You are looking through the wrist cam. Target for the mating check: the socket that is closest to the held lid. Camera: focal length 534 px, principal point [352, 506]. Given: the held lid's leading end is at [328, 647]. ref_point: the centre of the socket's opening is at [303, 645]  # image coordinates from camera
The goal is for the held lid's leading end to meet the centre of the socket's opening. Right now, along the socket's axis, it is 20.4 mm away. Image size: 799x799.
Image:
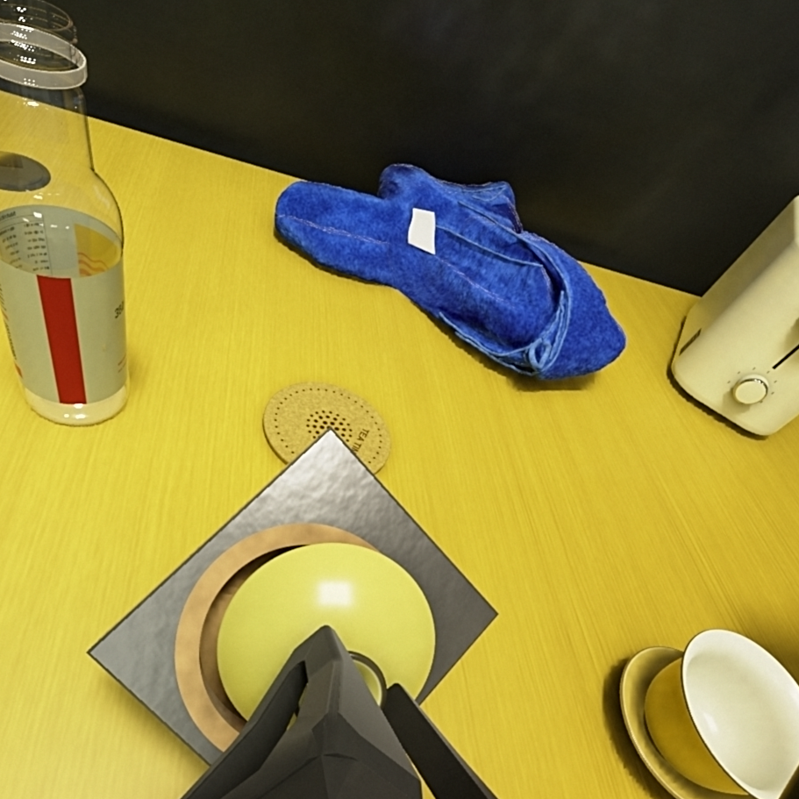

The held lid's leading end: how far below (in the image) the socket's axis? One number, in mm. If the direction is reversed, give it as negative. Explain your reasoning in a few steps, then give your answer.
Leading end at [328, 647], socket at [303, 645]
Gap along the axis ≈ 20.4 mm
Pushed straight in, it lands at [316, 636]
Its miss has a component of 8.7 px toward the top of the picture
Scale that way ≈ 2.62 px/mm
Offset = 8.7 / 2.62 = 3.3 mm
Answer: -3.3
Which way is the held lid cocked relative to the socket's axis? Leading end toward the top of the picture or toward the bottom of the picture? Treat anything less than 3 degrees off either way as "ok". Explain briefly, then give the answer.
Leading end at [328, 647]
10 mm back along its center line: [331, 660]
If it were straight, that would be at [335, 653]
The difference has a component of 7.2 px toward the bottom of the picture
At about 3.04 px/mm, that's 7.2 / 3.04 = 2.4 mm
Its rear end leans asin(2.4 / 10) = 14° that way, so its leading end points toward the top of the picture
Answer: up
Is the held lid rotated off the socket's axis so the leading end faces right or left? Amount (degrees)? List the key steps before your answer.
Leading end at [328, 647]
10 mm back along its center line: [331, 660]
If it were straight, that would be at [335, 653]
The difference has a component of 3.6 px left
At about 2.92 px/mm, that's 3.6 / 2.92 = 1.2 mm
Its rear end leans asin(1.2 / 10) = 7° that way, so its leading end points right
Answer: right, 7 degrees
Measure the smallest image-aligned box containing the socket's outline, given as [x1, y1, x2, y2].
[199, 544, 398, 749]
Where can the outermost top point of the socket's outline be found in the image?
[304, 544]
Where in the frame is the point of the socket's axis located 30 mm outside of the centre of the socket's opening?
[320, 664]
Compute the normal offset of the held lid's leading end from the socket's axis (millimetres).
6.0 mm
